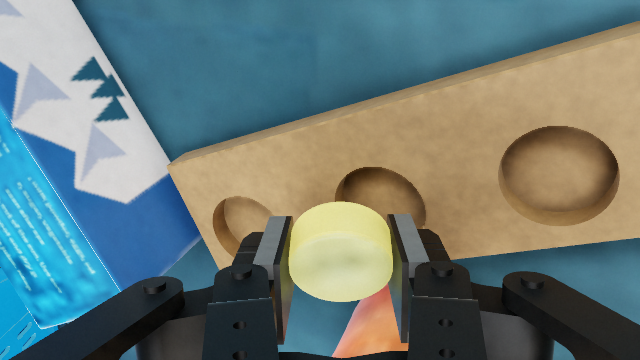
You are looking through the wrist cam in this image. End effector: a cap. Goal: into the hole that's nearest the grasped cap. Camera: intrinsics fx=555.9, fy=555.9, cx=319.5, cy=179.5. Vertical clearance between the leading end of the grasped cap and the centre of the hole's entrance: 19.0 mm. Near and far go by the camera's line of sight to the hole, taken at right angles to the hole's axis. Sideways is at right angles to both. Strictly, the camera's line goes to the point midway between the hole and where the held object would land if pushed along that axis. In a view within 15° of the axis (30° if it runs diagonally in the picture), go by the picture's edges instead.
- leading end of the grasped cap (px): [340, 235]
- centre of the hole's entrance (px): [378, 209]
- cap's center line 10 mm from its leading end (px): [340, 261]
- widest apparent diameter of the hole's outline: 96 px
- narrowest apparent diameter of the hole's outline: 78 px
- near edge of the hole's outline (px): [401, 175]
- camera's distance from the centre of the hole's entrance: 17.9 cm
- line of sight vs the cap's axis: 46 degrees
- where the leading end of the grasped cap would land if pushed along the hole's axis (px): [361, 204]

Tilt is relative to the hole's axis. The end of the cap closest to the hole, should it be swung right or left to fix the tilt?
It should be swung right.

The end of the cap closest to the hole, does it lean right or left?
It leans left.

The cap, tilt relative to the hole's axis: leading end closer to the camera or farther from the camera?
closer

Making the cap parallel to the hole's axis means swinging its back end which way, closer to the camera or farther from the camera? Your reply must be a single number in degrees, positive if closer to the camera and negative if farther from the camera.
3
